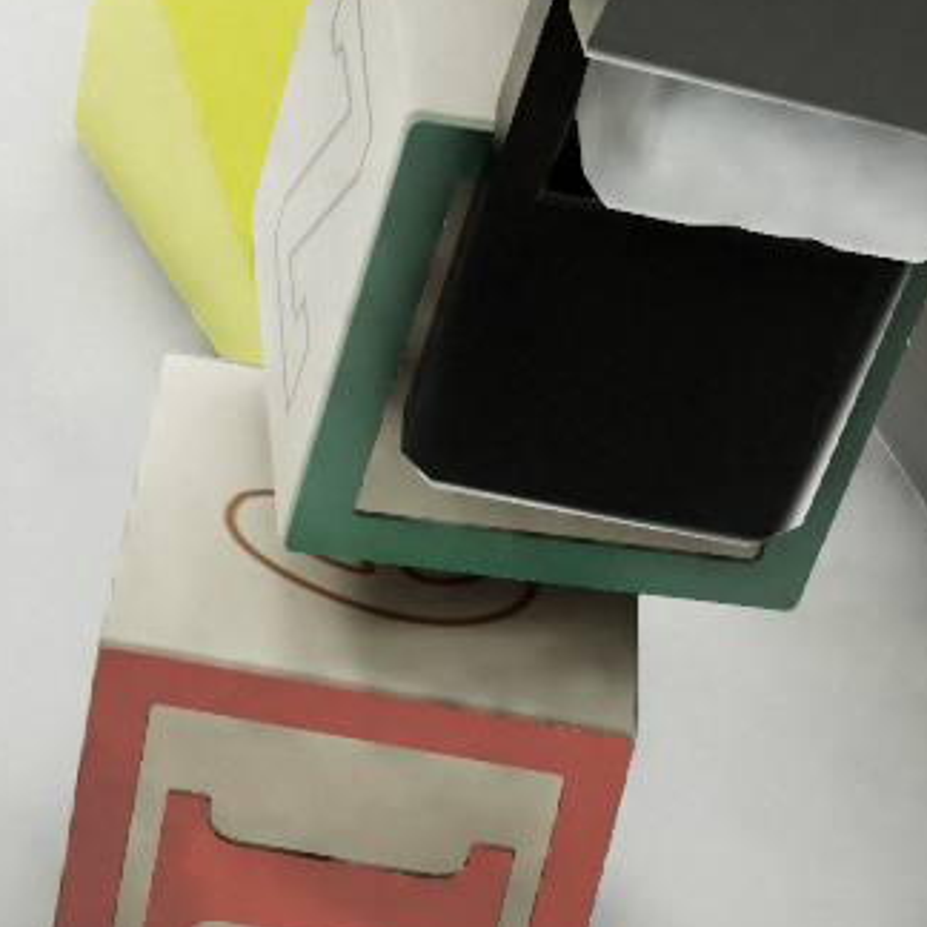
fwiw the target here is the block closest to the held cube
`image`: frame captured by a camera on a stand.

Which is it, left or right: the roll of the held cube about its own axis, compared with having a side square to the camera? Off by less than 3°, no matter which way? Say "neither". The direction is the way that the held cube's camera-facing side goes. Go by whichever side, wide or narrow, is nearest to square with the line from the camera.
Right
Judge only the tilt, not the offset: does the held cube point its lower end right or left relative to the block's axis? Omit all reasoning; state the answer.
Left
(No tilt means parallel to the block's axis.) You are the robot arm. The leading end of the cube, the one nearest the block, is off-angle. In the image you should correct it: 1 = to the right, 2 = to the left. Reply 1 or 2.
1
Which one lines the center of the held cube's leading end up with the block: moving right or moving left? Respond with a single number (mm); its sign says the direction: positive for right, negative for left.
-5.4
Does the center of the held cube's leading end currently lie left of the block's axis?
No
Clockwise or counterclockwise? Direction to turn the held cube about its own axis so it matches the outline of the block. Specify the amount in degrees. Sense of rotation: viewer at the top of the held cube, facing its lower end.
Clockwise, 10°
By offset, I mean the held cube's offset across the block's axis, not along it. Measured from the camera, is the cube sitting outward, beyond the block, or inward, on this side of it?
Outward
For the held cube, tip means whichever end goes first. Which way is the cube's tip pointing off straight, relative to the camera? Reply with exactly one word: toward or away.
away
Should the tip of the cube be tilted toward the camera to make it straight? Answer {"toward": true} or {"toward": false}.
{"toward": true}
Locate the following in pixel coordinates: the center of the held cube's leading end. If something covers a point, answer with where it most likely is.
(510, 402)
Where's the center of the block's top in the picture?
(387, 529)
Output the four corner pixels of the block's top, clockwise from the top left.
(163, 343), (644, 429), (642, 741), (93, 644)
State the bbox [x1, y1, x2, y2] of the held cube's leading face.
[248, 207, 797, 616]
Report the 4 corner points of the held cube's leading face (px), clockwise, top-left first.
(248, 207), (711, 272), (797, 616), (277, 553)
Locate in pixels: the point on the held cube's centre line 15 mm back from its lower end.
(579, 201)
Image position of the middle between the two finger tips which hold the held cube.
(588, 285)
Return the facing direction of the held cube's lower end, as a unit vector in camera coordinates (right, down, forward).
[-0.24, 0.79, 0.56]
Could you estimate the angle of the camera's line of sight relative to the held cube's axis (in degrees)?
52°
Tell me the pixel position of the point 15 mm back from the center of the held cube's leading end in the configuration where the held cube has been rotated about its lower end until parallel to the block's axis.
(559, 181)
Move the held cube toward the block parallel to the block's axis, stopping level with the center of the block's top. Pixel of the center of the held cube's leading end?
(491, 489)
